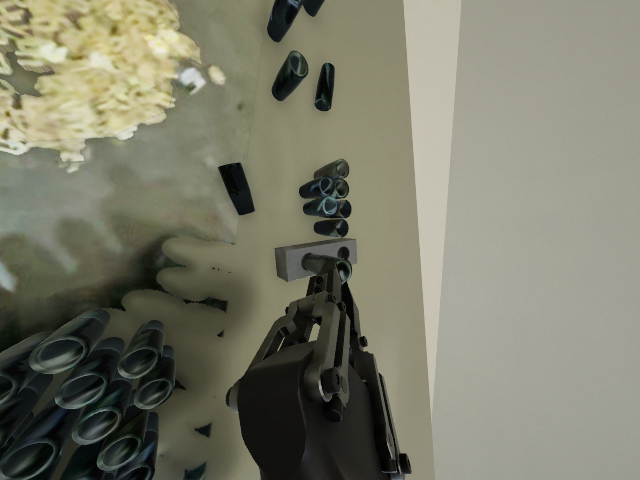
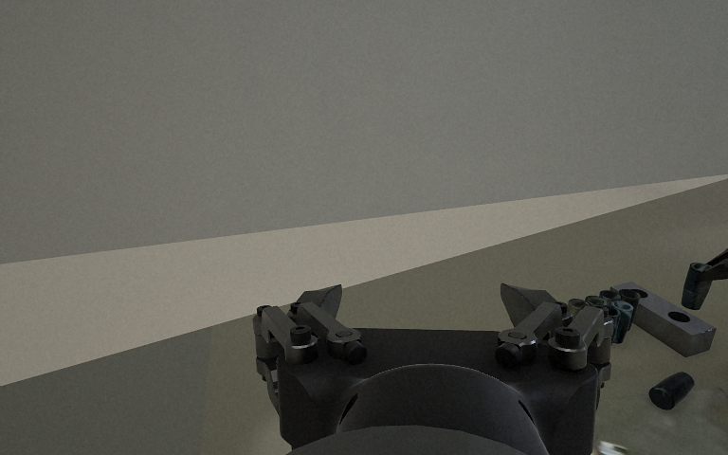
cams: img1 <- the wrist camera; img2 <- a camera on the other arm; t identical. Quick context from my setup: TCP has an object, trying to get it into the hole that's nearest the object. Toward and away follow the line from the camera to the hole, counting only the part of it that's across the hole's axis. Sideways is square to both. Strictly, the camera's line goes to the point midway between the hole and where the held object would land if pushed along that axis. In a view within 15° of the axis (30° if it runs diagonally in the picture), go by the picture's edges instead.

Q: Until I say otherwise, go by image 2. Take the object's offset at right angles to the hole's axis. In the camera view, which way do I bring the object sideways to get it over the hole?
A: To the left
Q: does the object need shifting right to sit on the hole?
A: no
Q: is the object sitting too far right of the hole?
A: yes
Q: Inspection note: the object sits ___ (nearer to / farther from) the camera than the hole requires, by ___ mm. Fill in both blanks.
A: Nearer to, 11.6 mm
